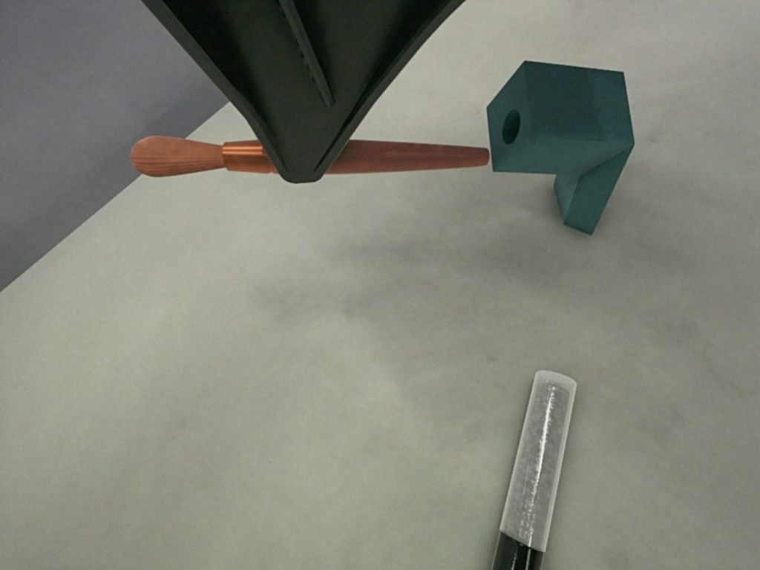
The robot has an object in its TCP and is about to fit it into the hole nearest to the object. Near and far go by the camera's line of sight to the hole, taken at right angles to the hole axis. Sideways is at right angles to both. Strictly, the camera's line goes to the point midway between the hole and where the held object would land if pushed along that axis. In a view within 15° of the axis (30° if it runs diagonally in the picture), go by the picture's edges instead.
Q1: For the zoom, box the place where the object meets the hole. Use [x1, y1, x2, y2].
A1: [390, 100, 540, 250]
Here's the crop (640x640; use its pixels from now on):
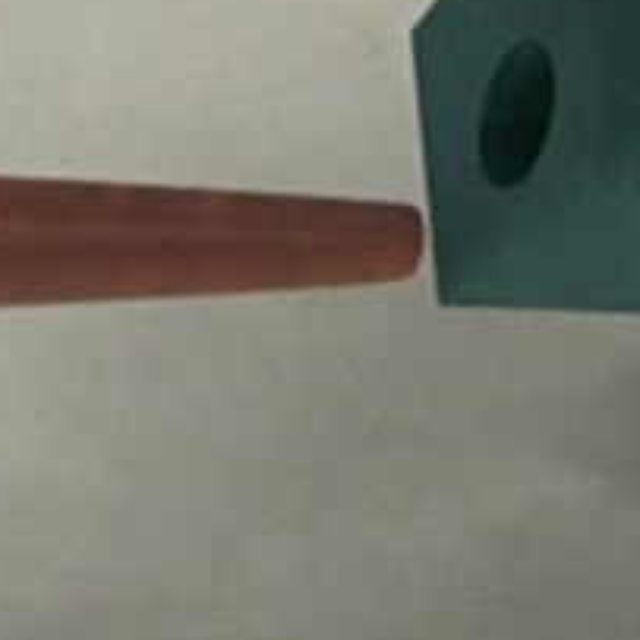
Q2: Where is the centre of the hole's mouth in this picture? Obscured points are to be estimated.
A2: (515, 115)
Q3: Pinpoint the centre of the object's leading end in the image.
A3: (422, 243)
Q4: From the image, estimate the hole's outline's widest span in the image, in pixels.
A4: 153 px
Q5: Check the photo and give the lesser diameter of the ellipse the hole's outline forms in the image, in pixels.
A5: 72 px
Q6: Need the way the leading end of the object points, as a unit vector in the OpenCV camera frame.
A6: [1.00, -0.02, 0.06]
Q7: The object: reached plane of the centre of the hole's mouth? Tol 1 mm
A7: no
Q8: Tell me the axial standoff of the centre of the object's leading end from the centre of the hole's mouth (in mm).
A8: 6.8 mm
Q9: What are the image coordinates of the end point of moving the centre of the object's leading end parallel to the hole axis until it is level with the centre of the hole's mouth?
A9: (494, 247)
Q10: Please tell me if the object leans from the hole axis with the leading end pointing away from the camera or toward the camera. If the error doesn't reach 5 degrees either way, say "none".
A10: toward
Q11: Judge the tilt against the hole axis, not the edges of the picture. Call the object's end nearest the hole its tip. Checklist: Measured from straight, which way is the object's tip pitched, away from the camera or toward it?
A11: The tip is pitched 9° toward the camera.
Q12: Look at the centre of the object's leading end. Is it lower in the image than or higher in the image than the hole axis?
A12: lower
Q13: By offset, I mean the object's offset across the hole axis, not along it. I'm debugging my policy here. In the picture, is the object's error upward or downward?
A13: Downward
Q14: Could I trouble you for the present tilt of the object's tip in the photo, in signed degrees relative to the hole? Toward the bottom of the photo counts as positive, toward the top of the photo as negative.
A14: -3°
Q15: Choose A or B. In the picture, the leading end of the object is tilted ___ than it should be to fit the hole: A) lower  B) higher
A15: B
